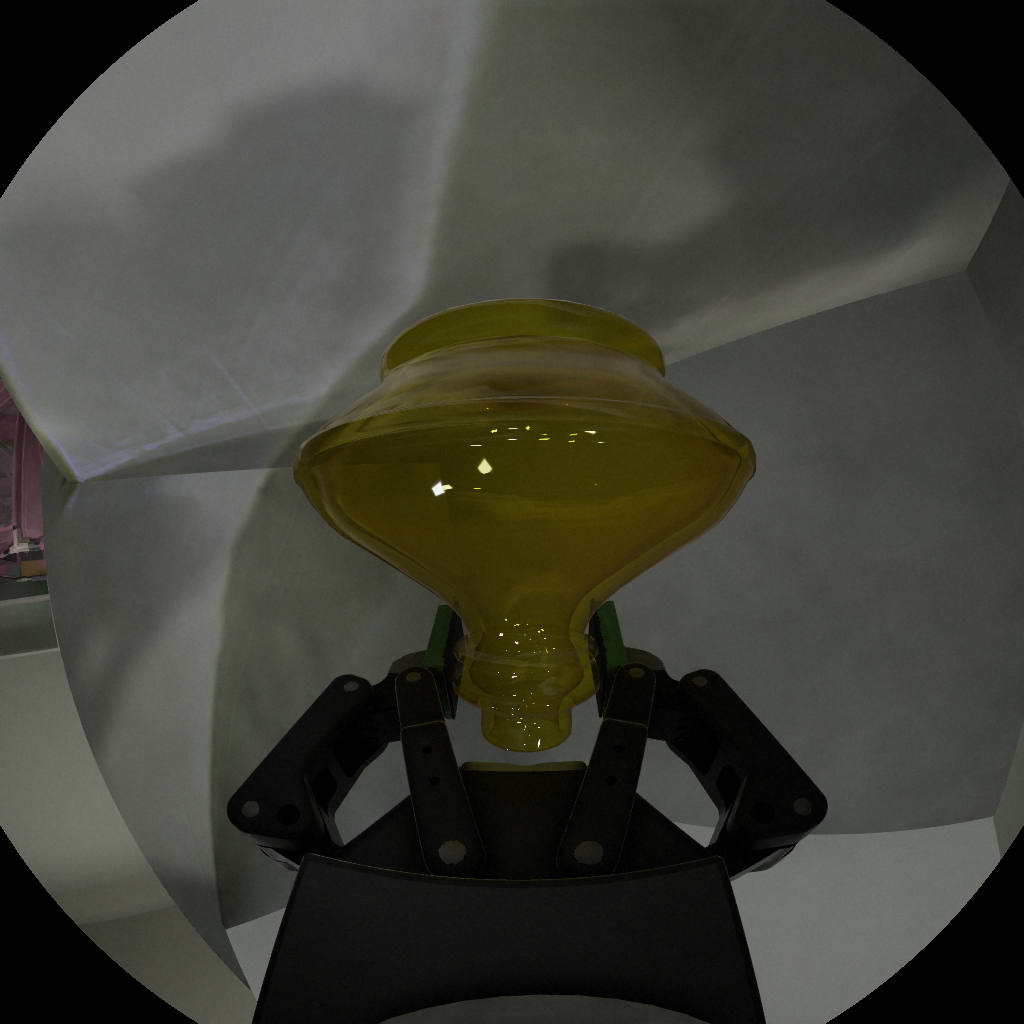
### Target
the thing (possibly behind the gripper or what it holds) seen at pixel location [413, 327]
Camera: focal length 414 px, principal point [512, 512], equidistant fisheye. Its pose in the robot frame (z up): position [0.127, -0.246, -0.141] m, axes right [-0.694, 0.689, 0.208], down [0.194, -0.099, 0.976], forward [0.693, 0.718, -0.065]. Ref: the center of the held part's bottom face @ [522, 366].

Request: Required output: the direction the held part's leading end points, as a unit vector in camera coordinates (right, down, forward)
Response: [-0.01, -1.00, 0.04]
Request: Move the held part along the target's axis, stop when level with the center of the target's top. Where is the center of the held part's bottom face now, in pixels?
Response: [512, 326]
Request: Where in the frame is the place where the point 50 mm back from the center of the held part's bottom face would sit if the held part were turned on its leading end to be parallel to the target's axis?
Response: [554, 504]
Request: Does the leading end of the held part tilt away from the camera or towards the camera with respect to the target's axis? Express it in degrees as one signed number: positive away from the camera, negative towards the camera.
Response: -2
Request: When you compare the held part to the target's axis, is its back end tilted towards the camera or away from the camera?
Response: Away
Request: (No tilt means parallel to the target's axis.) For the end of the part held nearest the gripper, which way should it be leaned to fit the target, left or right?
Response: right
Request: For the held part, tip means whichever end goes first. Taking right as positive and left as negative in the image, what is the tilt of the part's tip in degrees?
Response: 11°
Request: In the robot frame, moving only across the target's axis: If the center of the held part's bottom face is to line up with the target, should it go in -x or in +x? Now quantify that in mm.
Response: +x, 14 mm
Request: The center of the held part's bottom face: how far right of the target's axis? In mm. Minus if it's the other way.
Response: 34
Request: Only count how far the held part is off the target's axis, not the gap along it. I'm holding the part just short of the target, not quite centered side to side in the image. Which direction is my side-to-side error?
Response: Rightward.
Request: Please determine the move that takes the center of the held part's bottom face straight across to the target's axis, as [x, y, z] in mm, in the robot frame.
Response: [14.1, -33.7, 0.0]
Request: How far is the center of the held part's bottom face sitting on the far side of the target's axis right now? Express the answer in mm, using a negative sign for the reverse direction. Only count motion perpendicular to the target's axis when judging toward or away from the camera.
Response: 14
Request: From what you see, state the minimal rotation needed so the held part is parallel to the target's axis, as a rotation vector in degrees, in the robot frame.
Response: [-7, -9, 0]
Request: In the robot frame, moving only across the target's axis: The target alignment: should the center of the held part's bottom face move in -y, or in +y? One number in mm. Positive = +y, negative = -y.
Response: -34
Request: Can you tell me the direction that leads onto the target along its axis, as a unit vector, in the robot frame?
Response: [0.00, 0.00, -1.00]
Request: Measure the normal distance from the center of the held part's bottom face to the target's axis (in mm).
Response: 36 mm
